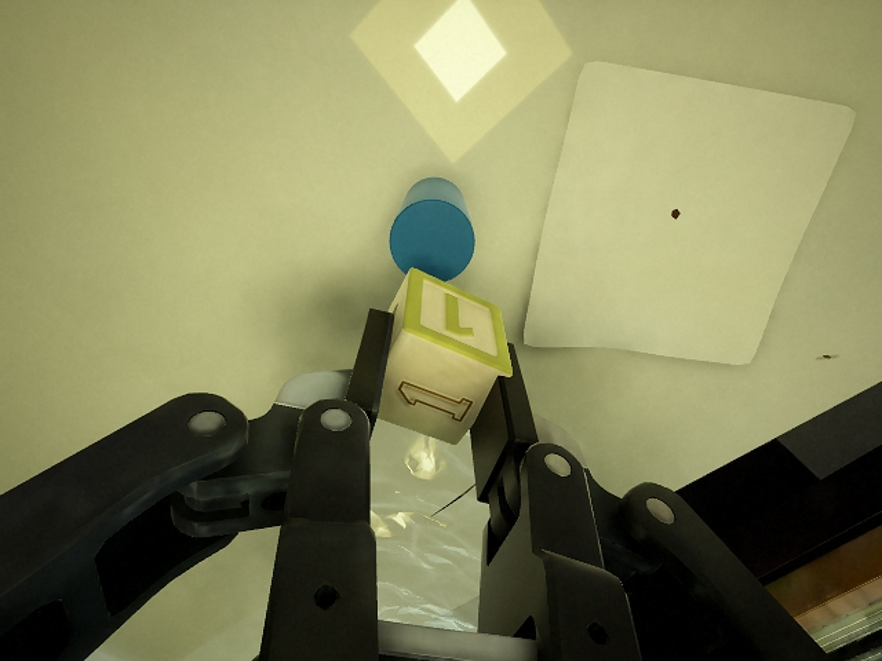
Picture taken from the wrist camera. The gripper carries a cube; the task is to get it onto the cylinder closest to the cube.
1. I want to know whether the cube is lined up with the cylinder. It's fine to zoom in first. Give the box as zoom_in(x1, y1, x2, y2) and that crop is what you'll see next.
zoom_in(330, 130, 610, 410)
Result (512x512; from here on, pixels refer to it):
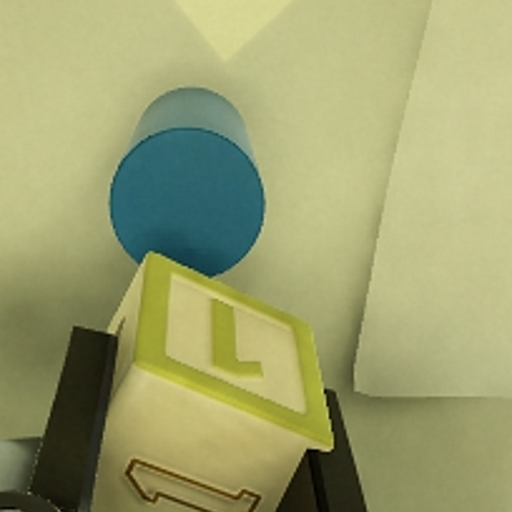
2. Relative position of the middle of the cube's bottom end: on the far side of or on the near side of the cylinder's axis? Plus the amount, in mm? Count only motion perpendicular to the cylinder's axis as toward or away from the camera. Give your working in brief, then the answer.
Leading end at [191, 356], cylinder at [187, 208]
Gap along the axis ≈ 24.1 mm
Pushed straight on, it lands at [193, 303]
Its miss has a component of 94.1 px to the far side
Scale that way ≈ 5.08 px/mm
Offset = 94.1 / 5.08 = 18.5 mm
Answer: 18.5 mm to the far side
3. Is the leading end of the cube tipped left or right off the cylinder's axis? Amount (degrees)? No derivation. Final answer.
0°
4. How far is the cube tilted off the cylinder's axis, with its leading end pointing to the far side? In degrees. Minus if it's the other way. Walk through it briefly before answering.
Leading end at [191, 356]
30 mm back along its center line: [185, 484]
If it were straight, that would be at [188, 452]
The difference has a component of 34.2 px to the far side
At about 6.26 px/mm, that's 34.2 / 6.26 = 5.5 mm
Its tail end leans asin(5.5 / 30) = 11° that way, so its leading end points to the near side
Answer: -11
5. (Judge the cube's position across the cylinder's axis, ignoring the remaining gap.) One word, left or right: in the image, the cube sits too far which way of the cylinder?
right
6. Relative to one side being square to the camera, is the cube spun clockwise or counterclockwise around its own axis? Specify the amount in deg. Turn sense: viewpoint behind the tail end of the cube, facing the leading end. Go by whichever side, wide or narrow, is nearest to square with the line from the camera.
24° clockwise
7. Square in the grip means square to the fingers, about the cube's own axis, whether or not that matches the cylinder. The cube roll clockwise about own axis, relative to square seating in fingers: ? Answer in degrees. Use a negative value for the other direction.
10
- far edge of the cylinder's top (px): [183, 283]
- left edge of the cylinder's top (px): [107, 204]
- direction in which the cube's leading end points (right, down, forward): [0.01, -0.59, 0.80]
